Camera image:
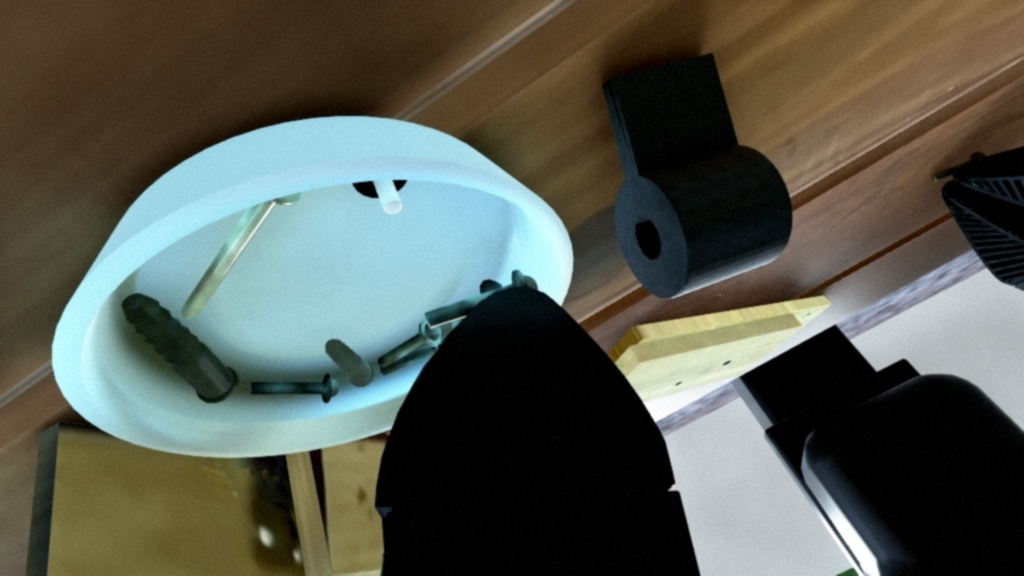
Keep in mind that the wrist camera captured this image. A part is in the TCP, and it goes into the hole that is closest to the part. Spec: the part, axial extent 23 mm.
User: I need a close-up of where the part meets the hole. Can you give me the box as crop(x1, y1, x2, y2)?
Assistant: crop(350, 100, 760, 510)
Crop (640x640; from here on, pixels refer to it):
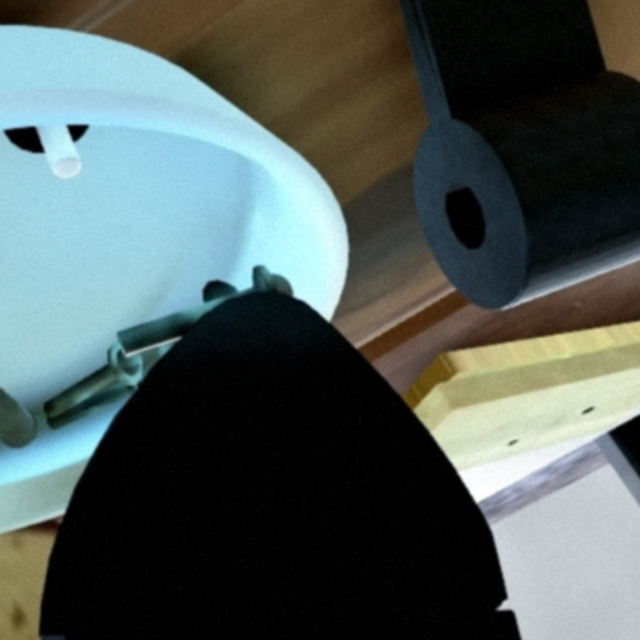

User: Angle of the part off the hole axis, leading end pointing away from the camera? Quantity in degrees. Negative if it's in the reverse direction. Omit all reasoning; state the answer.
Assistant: 1

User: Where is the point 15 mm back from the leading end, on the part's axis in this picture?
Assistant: (180, 325)

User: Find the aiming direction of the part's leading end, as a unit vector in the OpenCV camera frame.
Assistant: [0.92, -0.31, 0.24]

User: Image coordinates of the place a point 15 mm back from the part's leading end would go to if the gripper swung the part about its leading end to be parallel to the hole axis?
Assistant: (180, 325)

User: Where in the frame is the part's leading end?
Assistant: (291, 288)

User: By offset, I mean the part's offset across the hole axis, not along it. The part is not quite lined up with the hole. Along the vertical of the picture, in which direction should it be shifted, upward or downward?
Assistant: Upward

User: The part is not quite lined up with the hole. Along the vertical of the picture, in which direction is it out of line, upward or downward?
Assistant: Downward

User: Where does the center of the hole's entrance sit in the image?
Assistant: (464, 216)

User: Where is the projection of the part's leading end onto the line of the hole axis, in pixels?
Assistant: (286, 275)

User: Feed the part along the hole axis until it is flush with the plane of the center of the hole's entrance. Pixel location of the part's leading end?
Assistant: (470, 227)

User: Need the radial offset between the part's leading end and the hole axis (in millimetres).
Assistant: 1.8
